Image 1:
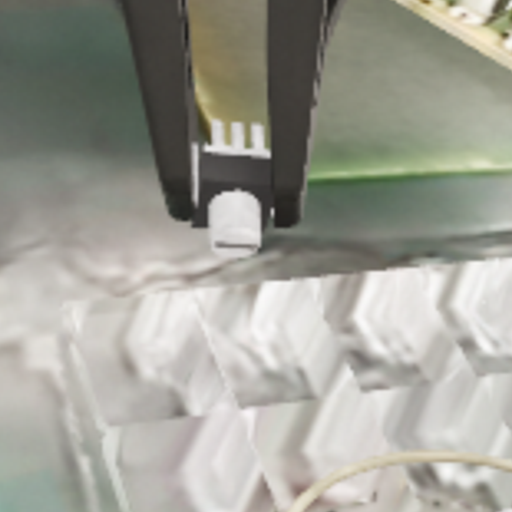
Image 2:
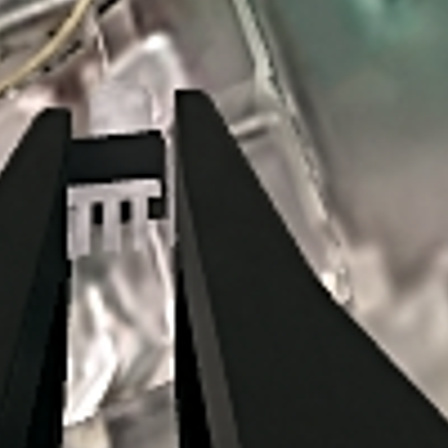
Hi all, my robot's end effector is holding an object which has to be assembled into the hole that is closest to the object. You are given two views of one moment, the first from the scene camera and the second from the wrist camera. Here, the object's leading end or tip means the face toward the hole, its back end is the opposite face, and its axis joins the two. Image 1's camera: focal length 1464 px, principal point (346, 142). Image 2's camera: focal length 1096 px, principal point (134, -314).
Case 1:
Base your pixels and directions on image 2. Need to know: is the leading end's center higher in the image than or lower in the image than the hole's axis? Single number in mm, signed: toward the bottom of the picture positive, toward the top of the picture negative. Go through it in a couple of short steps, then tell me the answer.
Leading end at (132, 197), hole at (236, 217)
Gap along the axis ≈ 25.3 mm
Pushed straight in, it lands at (184, 228)
Its miss has a component of 9.0 px toward the bottom of the picture
Scale that way ≈ 9.33 px/mm
Offset = 9.0 / 9.33 = 1.0 mm
=> 1.0
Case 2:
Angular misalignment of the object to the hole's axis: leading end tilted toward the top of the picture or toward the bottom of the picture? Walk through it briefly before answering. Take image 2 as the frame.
Leading end at (132, 197)
10 mm back along its center line: (109, 157)
If it were straight, that would be at (106, 182)
The difference has a component of 25.4 px toward the top of the picture
At about 11.58 px/mm, that's 25.4 / 11.58 = 2.2 mm
Its back end leans asin(2.2 / 10) = 13° that way, so its leading end points toward the bottom of the picture
=> Down
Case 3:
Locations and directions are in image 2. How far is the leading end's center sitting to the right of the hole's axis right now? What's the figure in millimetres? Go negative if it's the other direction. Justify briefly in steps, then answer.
Leading end at (132, 197), hole at (236, 217)
Gap along the axis ≈ 25.3 mm
Pushed straight in, it lands at (184, 228)
Its miss has a component of 52.6 px left
Scale that way ≈ 8.31 px/mm
Offset = 52.6 / 8.31 = 6.3 mm
=> -6.3
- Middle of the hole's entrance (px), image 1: (146, 356)
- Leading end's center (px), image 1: (227, 216)
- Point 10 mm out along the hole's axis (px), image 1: (158, 302)
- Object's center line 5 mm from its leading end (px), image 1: (233, 191)
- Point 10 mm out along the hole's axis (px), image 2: (221, 205)
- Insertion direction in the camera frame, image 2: [0.24, 0.52, 0.82]
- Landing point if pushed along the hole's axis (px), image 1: (192, 357)
